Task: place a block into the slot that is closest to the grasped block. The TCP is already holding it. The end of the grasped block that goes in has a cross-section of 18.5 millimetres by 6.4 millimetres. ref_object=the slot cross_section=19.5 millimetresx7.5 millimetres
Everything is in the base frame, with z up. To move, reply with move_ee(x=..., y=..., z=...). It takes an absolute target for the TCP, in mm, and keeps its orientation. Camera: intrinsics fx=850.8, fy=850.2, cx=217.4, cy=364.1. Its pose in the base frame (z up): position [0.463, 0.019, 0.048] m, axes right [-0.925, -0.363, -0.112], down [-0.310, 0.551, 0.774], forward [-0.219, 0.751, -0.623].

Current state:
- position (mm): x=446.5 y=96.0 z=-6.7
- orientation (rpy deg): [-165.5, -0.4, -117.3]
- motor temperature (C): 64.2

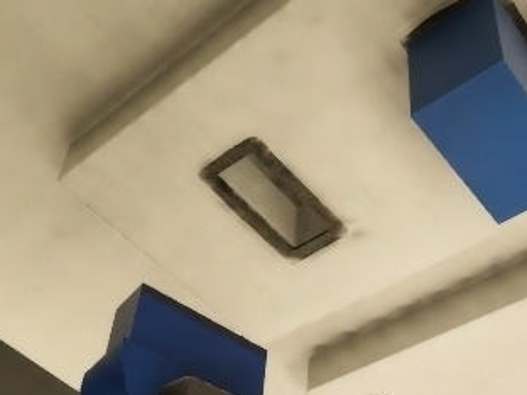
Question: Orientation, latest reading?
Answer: [-165.5, -0.4, -117.3]

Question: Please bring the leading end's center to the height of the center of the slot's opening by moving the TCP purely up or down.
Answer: move_ee(x=446.5, y=96.0, z=-41.8)

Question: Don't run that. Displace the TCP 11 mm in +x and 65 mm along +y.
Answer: move_ee(x=457.5, y=161.0, z=-6.7)
